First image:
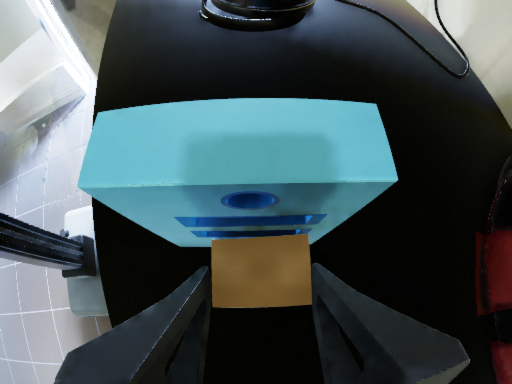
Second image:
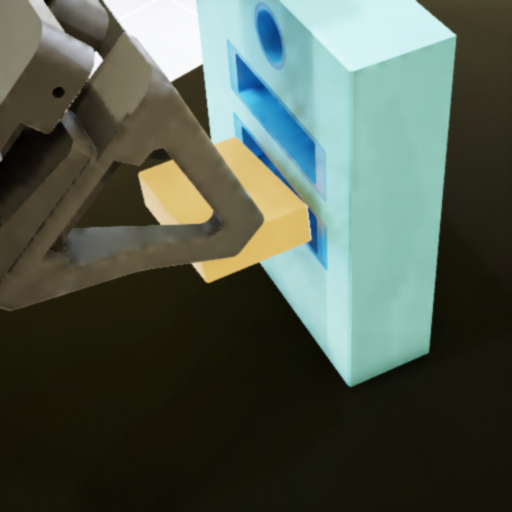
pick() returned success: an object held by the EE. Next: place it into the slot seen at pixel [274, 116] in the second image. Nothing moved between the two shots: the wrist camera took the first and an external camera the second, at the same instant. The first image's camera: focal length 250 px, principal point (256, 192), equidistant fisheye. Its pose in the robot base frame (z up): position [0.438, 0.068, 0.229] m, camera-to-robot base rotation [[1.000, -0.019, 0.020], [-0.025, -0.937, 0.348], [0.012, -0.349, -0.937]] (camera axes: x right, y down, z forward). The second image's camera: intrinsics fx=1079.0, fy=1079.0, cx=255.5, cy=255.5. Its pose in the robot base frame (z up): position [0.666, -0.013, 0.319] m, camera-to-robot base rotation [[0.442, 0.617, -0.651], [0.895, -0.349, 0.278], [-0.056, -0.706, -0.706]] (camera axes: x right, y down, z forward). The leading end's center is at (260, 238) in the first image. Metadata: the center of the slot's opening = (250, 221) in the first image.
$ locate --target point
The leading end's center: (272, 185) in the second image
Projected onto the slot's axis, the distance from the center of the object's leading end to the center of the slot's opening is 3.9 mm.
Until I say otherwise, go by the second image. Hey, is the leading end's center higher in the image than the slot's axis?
No
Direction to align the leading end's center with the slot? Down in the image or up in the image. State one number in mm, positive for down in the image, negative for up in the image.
-19.1
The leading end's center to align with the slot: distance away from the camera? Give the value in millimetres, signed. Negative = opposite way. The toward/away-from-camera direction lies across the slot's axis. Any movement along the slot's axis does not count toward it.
-11.3
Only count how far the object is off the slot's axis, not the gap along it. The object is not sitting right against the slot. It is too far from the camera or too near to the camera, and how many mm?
Too far from the camera, by 11.3 mm.
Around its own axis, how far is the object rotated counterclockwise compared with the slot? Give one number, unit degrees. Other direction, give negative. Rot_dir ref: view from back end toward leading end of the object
9
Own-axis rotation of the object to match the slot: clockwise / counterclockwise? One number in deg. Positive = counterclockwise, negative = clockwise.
-9
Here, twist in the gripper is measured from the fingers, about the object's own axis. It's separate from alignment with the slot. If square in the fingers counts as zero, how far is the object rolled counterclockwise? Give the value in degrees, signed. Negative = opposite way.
8
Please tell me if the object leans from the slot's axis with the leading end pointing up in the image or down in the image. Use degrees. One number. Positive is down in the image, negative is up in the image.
-1
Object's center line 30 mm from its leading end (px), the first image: (262, 298)
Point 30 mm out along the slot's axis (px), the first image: (252, 292)
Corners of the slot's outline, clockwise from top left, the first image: (188, 217), (313, 215), (305, 224), (196, 226)
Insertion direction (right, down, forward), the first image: [-0.02, -0.94, 0.35]
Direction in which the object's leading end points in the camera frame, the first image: [-0.04, -0.94, 0.34]
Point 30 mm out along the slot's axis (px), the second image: (180, 149)
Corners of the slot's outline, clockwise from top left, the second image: (235, 52), (315, 143), (316, 186), (238, 93)
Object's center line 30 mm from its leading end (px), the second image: (182, 221)
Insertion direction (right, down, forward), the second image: [0.90, -0.35, 0.28]
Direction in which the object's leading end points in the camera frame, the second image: [0.89, -0.36, 0.28]
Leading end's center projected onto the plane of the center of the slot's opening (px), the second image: (284, 181)
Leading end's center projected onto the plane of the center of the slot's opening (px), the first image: (259, 231)
